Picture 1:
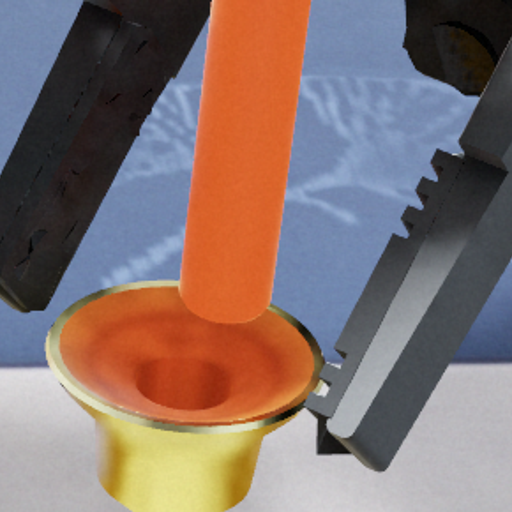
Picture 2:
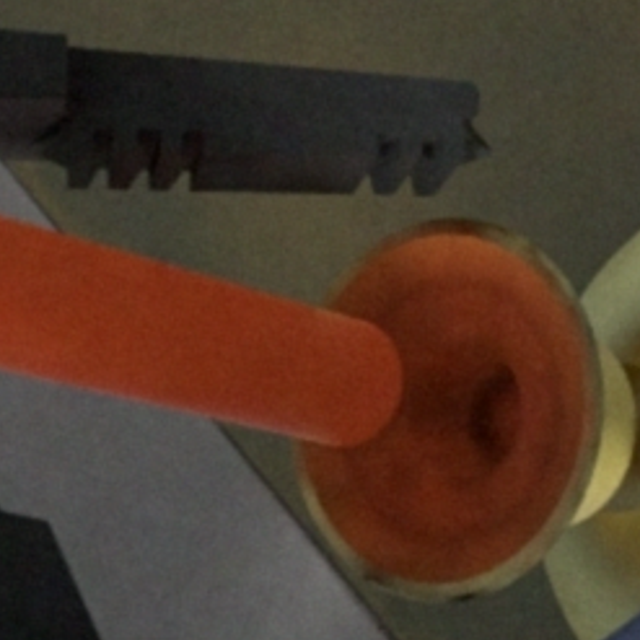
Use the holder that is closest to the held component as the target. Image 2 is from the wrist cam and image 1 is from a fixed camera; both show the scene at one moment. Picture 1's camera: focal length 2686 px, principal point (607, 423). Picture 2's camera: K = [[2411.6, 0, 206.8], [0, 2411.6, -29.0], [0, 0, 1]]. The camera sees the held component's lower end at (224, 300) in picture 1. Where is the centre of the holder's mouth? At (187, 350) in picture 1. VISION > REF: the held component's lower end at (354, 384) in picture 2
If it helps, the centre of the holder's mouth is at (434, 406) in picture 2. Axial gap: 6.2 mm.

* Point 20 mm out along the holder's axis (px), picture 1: (202, 212)
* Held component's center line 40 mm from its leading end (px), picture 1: (259, 20)
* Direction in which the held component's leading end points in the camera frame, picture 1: [-0.18, 0.79, 0.58]
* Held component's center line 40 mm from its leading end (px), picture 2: (71, 311)
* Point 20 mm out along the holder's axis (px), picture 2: (301, 383)
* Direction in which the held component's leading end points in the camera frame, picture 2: [0.61, 0.27, 0.74]
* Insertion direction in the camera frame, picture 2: [0.65, 0.23, 0.73]
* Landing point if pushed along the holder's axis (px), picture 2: (394, 391)
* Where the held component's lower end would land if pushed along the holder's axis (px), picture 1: (219, 341)
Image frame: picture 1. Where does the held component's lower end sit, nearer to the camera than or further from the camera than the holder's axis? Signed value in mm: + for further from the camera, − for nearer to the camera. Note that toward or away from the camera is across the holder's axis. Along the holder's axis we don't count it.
3.0
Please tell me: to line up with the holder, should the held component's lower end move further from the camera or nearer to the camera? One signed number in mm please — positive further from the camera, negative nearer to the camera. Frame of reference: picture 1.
-3.0
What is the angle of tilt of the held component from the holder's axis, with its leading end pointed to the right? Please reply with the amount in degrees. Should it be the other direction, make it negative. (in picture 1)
0
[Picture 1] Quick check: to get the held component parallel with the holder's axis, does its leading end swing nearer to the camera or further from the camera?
Nearer
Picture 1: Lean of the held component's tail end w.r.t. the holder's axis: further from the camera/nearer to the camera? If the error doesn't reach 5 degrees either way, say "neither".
neither
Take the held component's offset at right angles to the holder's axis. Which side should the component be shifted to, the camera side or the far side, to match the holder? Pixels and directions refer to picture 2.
The camera side, 4.8 mm.
